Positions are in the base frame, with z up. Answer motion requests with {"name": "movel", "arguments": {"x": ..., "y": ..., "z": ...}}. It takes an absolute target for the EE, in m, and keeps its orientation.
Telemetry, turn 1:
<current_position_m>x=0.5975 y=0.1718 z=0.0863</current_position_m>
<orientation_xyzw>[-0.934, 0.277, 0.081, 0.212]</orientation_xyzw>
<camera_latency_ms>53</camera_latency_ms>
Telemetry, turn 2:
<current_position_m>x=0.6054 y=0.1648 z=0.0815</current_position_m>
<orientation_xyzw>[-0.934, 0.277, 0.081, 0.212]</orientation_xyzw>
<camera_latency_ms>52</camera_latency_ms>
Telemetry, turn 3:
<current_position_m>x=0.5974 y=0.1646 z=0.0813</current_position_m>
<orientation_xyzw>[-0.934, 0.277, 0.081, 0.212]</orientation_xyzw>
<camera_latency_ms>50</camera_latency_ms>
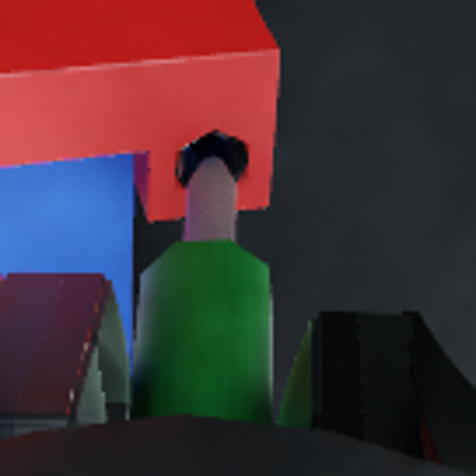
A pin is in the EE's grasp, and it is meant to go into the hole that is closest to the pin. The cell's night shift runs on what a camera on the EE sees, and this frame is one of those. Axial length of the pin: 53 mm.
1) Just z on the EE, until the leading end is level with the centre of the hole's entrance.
{"name": "movel", "arguments": {"x": 0.5974, "y": 0.1646, "z": 0.0810}}
